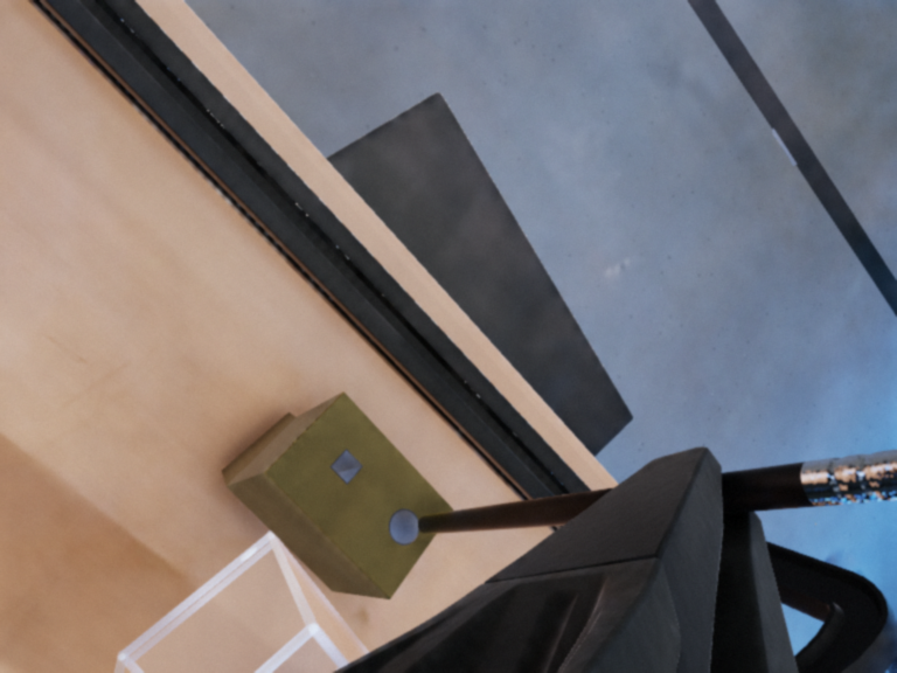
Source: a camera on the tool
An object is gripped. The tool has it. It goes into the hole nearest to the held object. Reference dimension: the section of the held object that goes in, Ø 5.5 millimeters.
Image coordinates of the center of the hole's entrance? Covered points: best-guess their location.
[404, 526]

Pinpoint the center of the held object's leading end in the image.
[423, 524]

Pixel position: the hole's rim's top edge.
[403, 510]

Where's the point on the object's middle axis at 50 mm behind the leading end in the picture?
[546, 511]

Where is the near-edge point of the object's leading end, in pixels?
[415, 525]

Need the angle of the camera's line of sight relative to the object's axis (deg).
30 degrees

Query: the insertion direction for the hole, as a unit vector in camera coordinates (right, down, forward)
[-0.53, 0.28, 0.80]

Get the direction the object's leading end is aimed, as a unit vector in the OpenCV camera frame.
[-0.53, 0.30, 0.79]

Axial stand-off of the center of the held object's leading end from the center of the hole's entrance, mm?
7.8 mm

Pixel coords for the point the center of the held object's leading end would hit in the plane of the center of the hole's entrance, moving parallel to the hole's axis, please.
[409, 525]

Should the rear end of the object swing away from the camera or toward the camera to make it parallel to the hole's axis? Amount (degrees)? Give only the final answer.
Toward, 1 degree

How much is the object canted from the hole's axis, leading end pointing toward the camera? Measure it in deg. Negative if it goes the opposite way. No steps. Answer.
+1

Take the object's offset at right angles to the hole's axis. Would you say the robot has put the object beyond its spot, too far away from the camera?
Yes

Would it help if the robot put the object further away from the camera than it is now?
No

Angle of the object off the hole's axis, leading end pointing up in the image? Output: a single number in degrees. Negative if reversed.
-1
